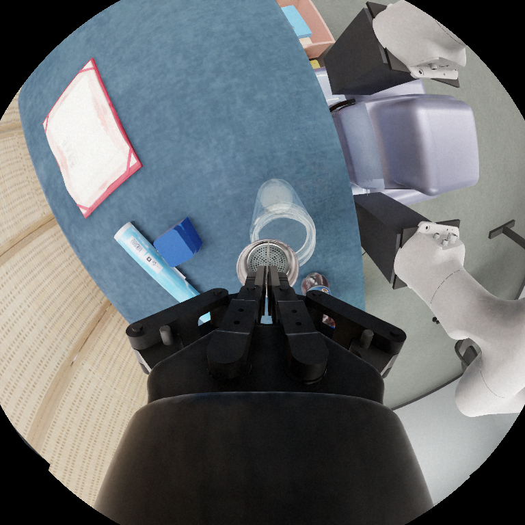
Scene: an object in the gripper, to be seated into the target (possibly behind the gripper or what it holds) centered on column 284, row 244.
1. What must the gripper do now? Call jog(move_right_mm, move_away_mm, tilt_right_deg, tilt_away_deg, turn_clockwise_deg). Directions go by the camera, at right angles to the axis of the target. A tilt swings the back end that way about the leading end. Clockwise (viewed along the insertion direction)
jog(16.4, -8.7, -1, 12, 0)
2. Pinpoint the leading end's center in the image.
x=267, y=263
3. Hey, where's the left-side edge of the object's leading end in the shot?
x=243, y=265
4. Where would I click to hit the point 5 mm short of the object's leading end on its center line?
x=267, y=265
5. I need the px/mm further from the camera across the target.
1.0
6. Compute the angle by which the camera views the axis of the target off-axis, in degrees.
27
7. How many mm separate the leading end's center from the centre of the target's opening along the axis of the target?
15.7 mm
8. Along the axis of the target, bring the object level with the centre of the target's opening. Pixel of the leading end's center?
x=267, y=254
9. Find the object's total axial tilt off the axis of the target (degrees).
12
